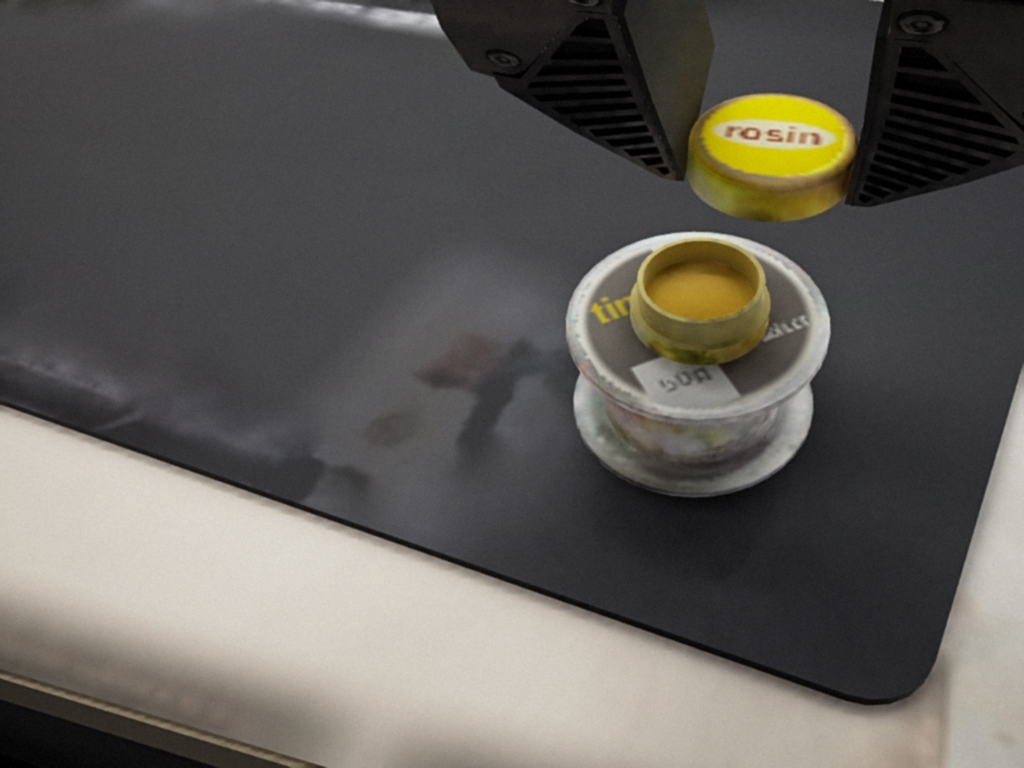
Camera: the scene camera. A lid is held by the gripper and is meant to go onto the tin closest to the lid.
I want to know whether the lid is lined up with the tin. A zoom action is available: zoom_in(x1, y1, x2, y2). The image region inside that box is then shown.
zoom_in(500, 0, 950, 450)
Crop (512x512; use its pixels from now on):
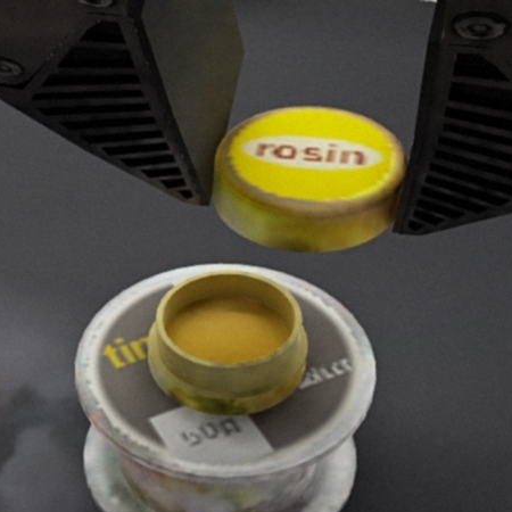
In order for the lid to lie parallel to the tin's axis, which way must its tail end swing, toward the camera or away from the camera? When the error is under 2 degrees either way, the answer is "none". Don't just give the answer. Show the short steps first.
Leading end at (305, 195)
10 mm back along its center line: (311, 142)
If it were straight, that would be at (311, 142)
The difference has a component of 0.6 px away from the camera
At about 3.67 px/mm, that's 0.6 / 3.67 = 0.2 mm
Its tail end leans asin(0.2 / 10) = 1° that way, so its leading end points toward the camera
So: none
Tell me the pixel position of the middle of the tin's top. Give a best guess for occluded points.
(228, 316)
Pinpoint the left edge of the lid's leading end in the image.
(212, 191)
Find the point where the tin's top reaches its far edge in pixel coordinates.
(233, 269)
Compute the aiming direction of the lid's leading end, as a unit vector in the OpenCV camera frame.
[0.10, 0.66, 0.74]
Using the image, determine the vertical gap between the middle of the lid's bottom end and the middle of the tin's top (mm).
27.4 mm
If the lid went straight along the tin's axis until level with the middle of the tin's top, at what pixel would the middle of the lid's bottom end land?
(290, 317)
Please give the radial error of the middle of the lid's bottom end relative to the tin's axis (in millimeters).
11.3 mm
